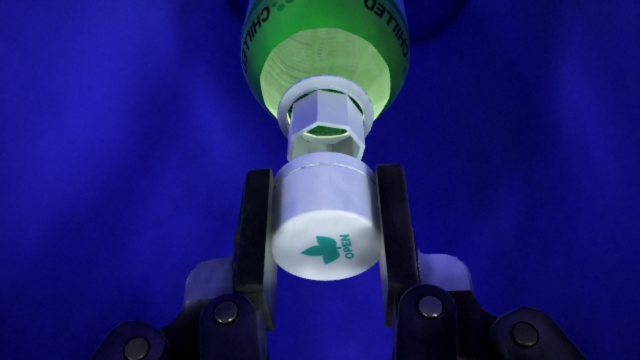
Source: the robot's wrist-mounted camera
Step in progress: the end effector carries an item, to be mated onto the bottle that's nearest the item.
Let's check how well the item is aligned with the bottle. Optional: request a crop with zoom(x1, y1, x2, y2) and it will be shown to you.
zoom(200, 30, 470, 300)
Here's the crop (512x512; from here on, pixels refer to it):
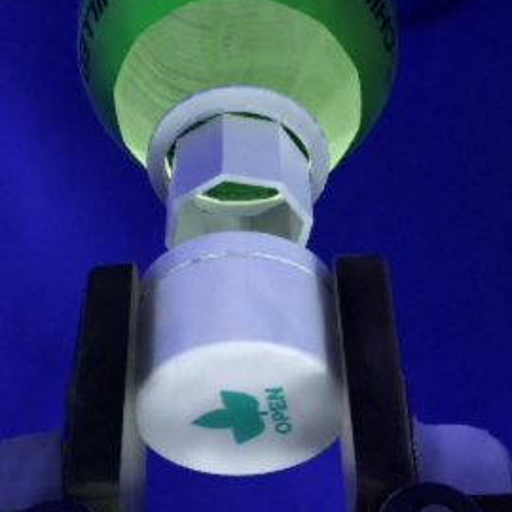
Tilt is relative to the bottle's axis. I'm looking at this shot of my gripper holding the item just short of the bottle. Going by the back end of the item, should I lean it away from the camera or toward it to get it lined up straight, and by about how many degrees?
Toward the camera, 5°
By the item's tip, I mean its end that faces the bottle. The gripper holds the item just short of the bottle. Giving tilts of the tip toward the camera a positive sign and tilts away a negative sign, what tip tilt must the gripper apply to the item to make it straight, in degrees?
-5°
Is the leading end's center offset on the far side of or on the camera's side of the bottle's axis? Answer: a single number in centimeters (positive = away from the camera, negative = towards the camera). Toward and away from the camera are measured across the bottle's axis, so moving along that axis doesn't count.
-0.44
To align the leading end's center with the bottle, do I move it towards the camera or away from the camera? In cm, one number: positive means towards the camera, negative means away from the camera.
-0.44
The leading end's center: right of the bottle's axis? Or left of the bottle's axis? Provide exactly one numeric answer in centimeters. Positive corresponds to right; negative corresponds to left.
-0.03
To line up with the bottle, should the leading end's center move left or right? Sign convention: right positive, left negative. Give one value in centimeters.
0.03
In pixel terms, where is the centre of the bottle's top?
[238, 233]
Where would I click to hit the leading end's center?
[237, 302]
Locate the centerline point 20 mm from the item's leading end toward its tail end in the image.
[241, 412]
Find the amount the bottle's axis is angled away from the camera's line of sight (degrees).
39°
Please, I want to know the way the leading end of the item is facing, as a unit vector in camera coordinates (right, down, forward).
[-0.02, -0.73, 0.69]
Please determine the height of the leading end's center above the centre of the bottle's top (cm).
2.12 cm
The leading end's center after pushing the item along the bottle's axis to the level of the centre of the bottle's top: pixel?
[236, 212]
